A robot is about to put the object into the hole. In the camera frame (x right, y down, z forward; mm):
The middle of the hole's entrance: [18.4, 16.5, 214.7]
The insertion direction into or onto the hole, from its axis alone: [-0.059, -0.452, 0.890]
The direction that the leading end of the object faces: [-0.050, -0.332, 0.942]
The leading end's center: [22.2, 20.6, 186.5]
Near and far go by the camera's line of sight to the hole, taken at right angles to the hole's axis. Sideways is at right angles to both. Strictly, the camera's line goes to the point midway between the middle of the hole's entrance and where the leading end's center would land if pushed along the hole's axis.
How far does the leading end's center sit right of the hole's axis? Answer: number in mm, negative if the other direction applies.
4.6
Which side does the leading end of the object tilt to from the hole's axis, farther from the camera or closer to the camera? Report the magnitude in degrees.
7° farther
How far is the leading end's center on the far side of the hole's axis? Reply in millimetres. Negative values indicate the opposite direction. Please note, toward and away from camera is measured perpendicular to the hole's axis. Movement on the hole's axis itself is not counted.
-8.3
